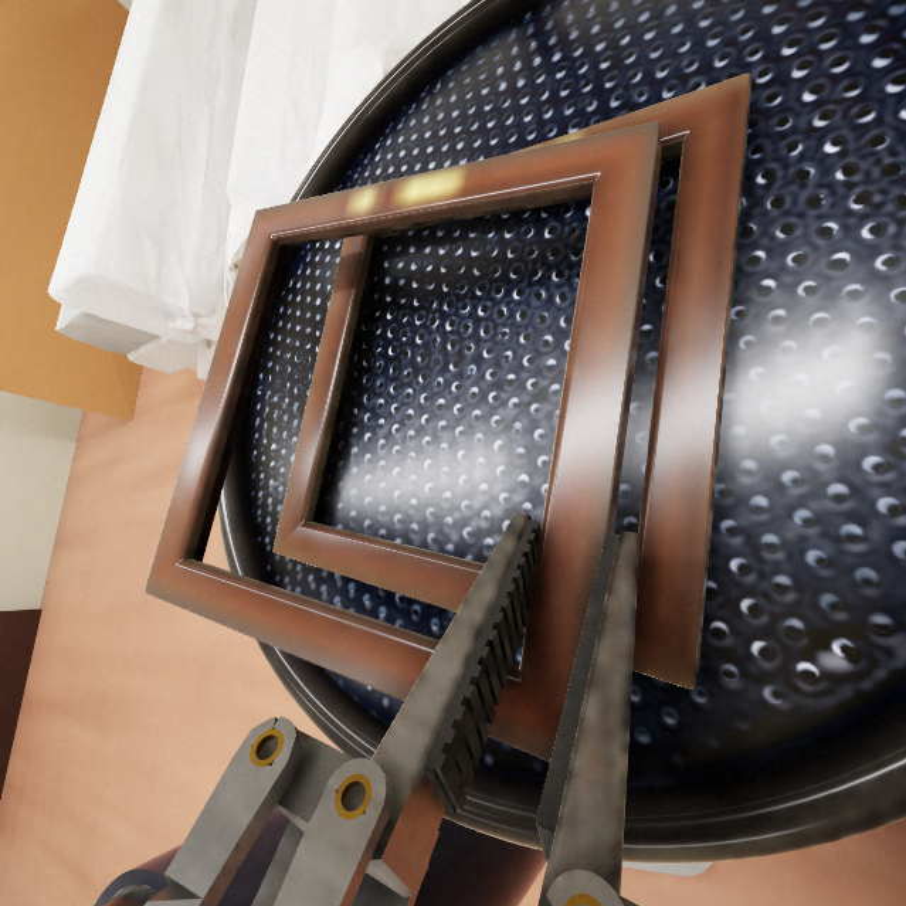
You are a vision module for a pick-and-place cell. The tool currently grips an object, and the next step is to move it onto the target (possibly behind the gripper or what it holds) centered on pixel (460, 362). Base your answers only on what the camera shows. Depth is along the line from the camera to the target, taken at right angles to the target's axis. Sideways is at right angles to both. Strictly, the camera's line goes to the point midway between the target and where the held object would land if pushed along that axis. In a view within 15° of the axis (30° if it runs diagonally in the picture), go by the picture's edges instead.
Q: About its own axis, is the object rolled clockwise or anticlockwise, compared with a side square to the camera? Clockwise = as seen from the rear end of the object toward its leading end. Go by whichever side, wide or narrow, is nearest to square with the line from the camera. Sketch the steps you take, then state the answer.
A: Across its leading end, its midline runs from [329, 651] to [428, 202]
Square to the camera, that would run from [269, 609] to [498, 202]
So it's rolled about 21° anticlockwise
Answer: Anticlockwise

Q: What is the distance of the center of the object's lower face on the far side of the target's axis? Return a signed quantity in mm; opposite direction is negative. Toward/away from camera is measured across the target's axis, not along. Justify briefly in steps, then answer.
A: Leading end at [383, 407], target at [460, 362]
Gap along the axis ≈ 13.7 mm
Pushed straight on, it lands at [405, 417]
Its miss has a component of 21.2 px further from the camera
Scale that way ≈ 1.91 px/mm
Offset = 21.2 / 1.91 = 11.1 mm
Answer: 11.1

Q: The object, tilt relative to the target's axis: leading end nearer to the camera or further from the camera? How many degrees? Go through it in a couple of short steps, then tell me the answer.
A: Leading end at [383, 407]
10 mm back along its center line: [367, 398]
If it were straight, that would be at [365, 399]
The difference has a component of 1.9 px nearer to the camera
At about 1.91 px/mm, that's 1.9 / 1.91 = 1.0 mm
Its rear end leans asin(1.0 / 10) = 6° that way, so its leading end points further from the camera
Answer: 6° further

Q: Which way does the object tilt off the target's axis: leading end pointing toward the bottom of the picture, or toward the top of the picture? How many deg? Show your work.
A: Leading end at [383, 407]
10 mm back along its center line: [367, 398]
If it were straight, that would be at [365, 399]
The difference has a component of 2.0 px toward the top of the picture
At about 2.73 px/mm, that's 2.0 / 2.73 = 0.7 mm
Its rear end leans asin(0.7 / 10) = 4° that way, so its leading end points toward the bottom of the picture
Answer: 4° down
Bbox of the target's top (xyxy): [270, 67, 754, 693]
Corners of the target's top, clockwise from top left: [350, 206], [754, 67], [694, 693], [270, 553]
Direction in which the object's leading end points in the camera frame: [0.42, 0.23, 0.88]
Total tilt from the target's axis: 7°
